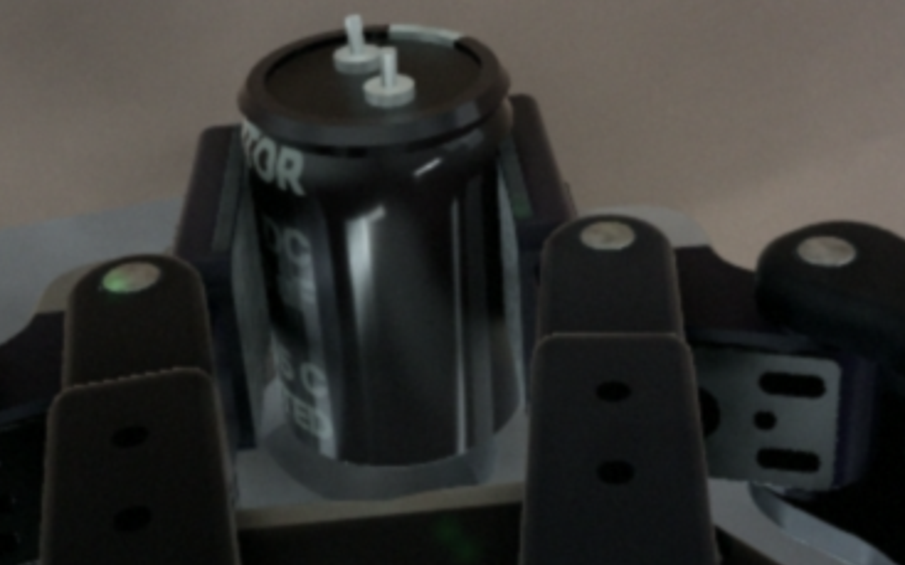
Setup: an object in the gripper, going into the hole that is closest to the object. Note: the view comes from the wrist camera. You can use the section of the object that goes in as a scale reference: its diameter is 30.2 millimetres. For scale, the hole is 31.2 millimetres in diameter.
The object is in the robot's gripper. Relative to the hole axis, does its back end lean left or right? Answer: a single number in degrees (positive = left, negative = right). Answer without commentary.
15.0
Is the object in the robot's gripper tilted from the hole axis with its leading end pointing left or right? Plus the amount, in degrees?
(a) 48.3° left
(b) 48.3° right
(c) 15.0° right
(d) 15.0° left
c
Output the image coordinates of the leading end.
[402, 395]
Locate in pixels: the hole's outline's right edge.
[500, 455]
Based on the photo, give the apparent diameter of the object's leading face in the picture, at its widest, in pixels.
241
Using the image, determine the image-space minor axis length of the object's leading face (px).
144
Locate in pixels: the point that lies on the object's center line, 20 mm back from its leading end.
[390, 258]
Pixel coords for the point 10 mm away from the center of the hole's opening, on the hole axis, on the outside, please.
[395, 365]
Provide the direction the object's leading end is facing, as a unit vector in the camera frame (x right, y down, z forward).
[0.04, 0.87, 0.49]
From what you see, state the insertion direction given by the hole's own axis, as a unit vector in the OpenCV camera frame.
[-0.22, 0.84, 0.49]
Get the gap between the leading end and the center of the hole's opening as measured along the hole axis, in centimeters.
0.55
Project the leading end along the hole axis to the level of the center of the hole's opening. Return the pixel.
[394, 428]
